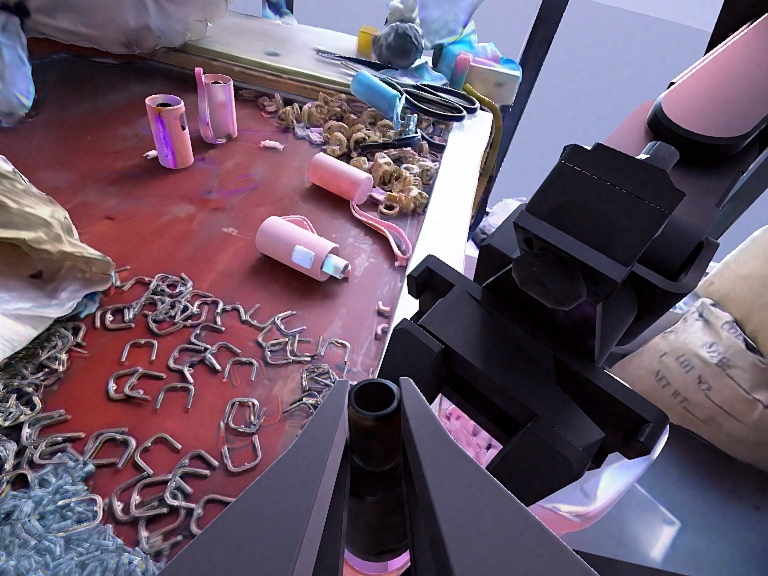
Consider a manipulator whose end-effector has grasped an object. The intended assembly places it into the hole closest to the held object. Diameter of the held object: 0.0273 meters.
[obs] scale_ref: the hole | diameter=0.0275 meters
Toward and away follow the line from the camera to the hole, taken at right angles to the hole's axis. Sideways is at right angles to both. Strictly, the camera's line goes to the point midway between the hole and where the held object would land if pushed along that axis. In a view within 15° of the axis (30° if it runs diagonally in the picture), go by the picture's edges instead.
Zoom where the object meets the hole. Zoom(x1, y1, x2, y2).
zoom(250, 326, 500, 576)
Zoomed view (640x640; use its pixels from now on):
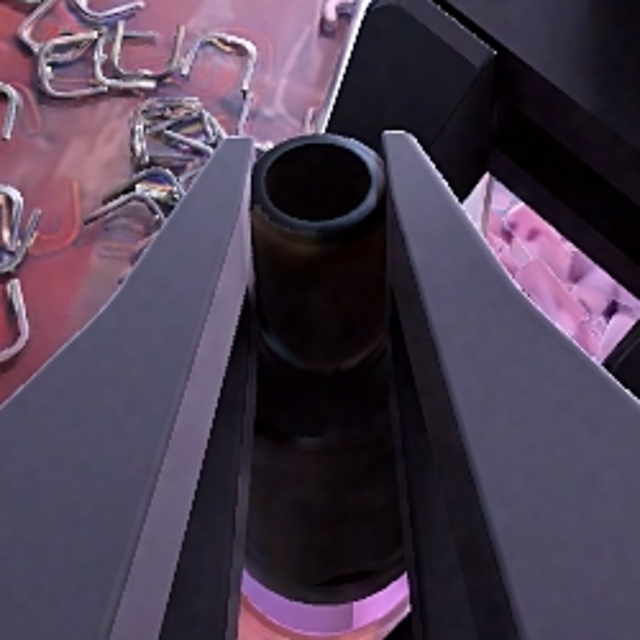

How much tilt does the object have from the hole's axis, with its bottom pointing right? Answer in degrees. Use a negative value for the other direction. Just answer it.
15.4

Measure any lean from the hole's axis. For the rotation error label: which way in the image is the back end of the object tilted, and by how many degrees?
Left, 15.4°

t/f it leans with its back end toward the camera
false

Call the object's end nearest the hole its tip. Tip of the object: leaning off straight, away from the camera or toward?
Toward

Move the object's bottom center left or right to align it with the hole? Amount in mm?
Right, 0.4 mm
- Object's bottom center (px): [327, 488]
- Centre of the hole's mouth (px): [324, 501]
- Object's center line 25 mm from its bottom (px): [323, 360]
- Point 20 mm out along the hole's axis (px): [351, 448]
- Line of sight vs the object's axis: 29.7°
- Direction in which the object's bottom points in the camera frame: [0.01, 0.86, 0.51]
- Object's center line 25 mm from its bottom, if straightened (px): [364, 416]
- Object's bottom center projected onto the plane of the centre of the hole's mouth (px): [321, 500]
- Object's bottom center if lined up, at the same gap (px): [331, 488]
